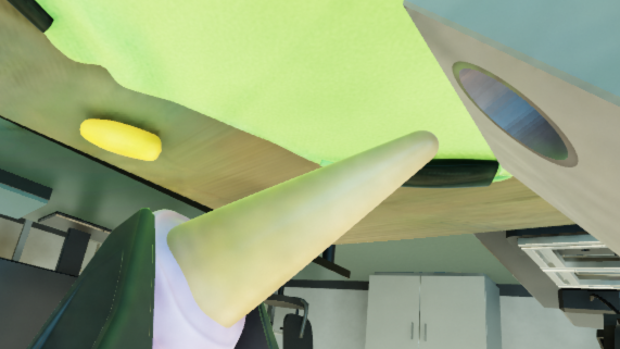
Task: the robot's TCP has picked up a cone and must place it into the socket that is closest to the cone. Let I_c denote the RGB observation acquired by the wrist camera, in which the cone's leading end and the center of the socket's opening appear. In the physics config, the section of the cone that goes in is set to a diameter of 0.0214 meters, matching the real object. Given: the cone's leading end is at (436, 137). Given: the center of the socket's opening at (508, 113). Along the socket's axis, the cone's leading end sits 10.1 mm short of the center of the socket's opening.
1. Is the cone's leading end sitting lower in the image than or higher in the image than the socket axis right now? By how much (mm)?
4.7 mm higher
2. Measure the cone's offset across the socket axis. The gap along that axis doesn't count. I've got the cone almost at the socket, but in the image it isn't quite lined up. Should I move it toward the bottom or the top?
bottom
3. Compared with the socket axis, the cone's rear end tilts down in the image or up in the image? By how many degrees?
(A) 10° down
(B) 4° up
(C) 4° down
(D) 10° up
D
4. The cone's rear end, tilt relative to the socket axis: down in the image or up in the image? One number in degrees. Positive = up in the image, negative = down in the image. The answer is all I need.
10
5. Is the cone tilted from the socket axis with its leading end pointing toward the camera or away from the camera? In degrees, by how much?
6° away
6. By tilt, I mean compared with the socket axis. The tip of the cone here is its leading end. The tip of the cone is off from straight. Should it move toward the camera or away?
toward
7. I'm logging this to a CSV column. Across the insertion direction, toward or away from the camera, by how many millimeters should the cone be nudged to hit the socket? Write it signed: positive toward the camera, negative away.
-2.2
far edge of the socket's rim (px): (495, 122)
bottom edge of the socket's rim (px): (562, 160)
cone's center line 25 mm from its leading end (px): (316, 207)
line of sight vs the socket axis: 78°
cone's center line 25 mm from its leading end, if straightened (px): (330, 223)
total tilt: 11°
